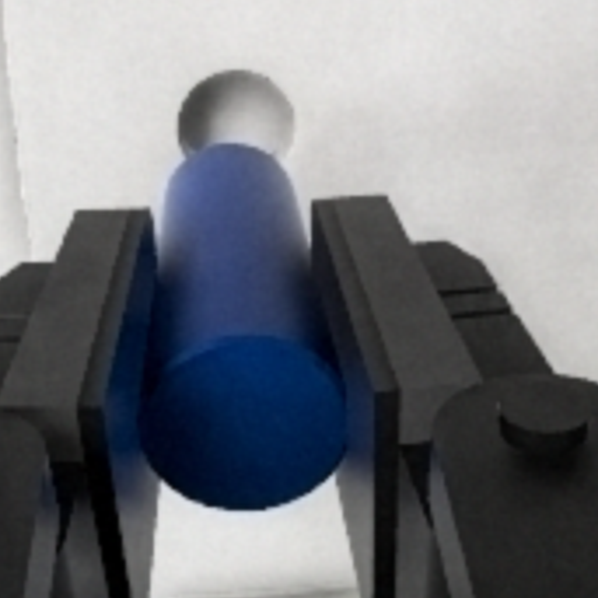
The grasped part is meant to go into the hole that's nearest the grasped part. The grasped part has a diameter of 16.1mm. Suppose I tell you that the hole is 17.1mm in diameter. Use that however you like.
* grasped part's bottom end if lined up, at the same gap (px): (248, 191)
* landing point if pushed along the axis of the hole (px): (221, 140)
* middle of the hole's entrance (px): (236, 128)
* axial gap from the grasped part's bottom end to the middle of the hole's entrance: 27 mm
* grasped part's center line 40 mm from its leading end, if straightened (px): (252, 378)

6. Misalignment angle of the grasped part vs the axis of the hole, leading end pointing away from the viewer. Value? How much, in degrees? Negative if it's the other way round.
1
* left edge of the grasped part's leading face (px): (164, 215)
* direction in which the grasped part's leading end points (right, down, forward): [-0.08, -0.20, 0.98]
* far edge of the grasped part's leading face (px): (239, 266)
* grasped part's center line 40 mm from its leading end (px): (241, 371)

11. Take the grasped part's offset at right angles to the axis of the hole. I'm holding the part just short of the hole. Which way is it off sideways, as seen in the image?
Left.
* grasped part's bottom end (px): (230, 206)
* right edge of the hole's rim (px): (295, 119)
